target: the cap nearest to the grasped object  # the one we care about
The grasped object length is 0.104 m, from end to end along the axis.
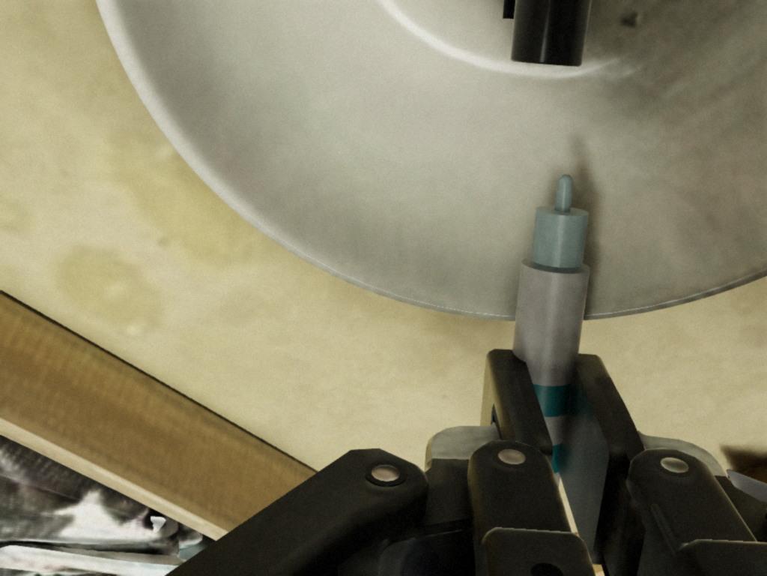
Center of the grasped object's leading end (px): (566, 173)
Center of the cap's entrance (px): (545, 63)
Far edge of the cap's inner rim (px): (546, 63)
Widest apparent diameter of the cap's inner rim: 63 px
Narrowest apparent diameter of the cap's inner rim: 1 px
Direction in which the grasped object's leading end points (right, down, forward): [0.06, -0.96, -0.27]
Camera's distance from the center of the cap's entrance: 15.7 cm
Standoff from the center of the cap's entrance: 1.9 cm
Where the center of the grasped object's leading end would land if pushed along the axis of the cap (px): (580, 66)
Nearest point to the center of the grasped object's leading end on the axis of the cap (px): (532, 169)
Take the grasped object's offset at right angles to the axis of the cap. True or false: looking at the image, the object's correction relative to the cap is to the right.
False
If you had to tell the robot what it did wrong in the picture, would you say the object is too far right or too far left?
I'd say it's too far right.
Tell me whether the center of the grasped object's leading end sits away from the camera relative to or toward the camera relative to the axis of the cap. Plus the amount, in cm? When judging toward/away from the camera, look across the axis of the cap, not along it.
Unclear from this view: probably between 2.4 cm toward and 0.3 cm away. A closer look or another angle would help.
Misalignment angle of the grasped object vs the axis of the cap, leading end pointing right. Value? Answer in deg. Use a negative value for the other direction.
-0.7
